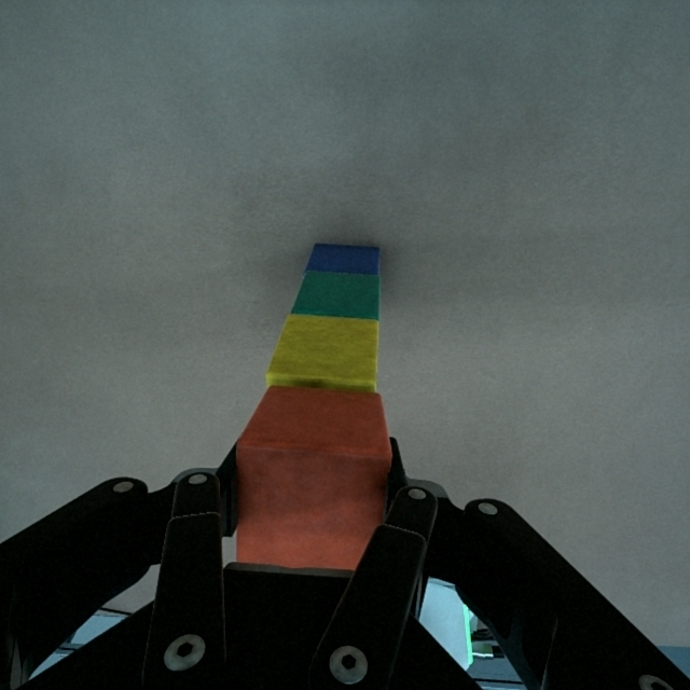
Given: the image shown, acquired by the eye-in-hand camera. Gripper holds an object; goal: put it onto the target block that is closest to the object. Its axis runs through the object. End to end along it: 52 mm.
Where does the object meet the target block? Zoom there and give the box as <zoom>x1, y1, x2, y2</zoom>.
<zoom>190, 280, 500, 590</zoom>
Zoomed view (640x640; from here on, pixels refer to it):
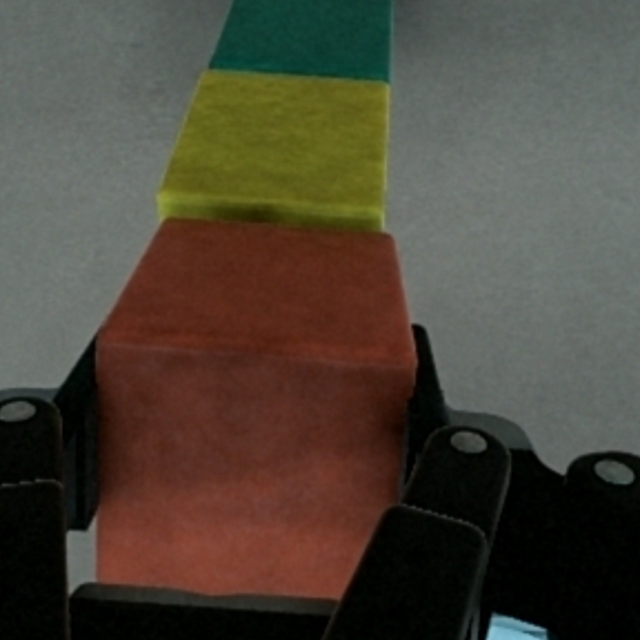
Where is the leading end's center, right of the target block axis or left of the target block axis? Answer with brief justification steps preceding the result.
Leading end at (272, 329), target block at (269, 281)
Gap along the axis ≈ 13.3 mm
Pushed straight on, it lands at (280, 283)
Its miss has a component of 10.9 px right
Scale that way ≈ 4.27 px/mm
Offset = 10.9 / 4.27 = 2.6 mm
=> right
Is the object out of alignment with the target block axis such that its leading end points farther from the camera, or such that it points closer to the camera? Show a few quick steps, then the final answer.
If it were straight, the object would be seen about 52° from end-on
It's seen about 28° from end-on
Its rear end leans 52 - 28 = 24° closer to the camera, so its leading end points farther from the camera
=> farther
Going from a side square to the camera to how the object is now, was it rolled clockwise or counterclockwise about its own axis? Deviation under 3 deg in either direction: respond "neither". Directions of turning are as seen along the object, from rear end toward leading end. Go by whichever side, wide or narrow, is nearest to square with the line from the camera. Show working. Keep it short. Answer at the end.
Across its leading end, its midline runs from (160, 320) to (384, 337)
Square to the camera, that would run from (161, 312) to (382, 345)
So it's rolled about 5° counterclockwise
=> counterclockwise
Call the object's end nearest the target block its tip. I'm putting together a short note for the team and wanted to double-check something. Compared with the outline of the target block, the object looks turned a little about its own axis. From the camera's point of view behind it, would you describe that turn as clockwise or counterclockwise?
Clockwise
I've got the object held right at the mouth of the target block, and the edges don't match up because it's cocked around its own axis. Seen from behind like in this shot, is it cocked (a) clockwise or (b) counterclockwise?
a
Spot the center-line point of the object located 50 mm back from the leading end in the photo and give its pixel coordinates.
(249, 478)
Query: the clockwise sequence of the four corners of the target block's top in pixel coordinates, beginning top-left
(153, 197), (382, 215), (370, 355), (174, 337)
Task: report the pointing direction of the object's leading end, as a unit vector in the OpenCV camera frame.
[0.02, -0.25, 0.97]
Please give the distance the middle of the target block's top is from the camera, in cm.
19.5 cm
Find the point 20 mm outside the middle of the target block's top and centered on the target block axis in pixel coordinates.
(256, 352)
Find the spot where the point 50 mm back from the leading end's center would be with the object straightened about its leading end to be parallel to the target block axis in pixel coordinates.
(232, 559)
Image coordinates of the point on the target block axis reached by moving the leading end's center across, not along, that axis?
(261, 327)
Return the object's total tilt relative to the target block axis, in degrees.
24 deg
